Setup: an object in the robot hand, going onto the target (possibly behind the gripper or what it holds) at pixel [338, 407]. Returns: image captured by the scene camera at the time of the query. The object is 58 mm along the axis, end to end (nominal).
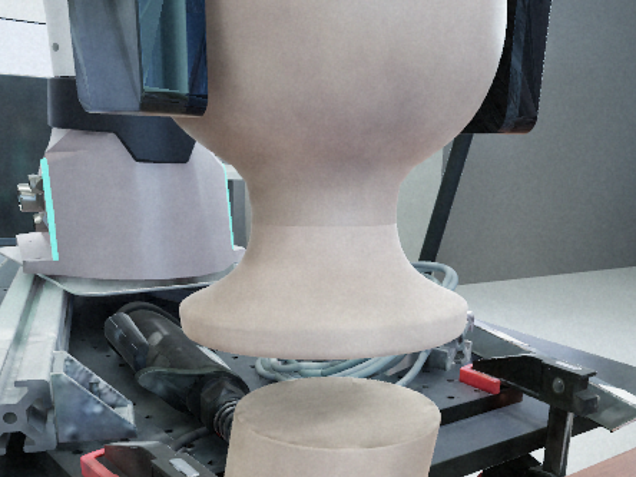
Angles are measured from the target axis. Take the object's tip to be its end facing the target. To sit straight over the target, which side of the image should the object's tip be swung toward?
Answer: Left
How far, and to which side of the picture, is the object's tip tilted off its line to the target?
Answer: 2.4° to the right
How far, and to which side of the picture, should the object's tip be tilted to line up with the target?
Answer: 2.4° to the left
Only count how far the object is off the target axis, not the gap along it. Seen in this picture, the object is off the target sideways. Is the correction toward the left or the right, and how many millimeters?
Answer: Toward the right, 2 mm
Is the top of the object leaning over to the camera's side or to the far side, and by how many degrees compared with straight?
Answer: To the far side, 2.9 degrees.
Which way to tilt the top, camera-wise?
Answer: Toward the camera.
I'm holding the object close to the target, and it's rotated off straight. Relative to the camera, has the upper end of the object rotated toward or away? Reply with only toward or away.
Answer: away
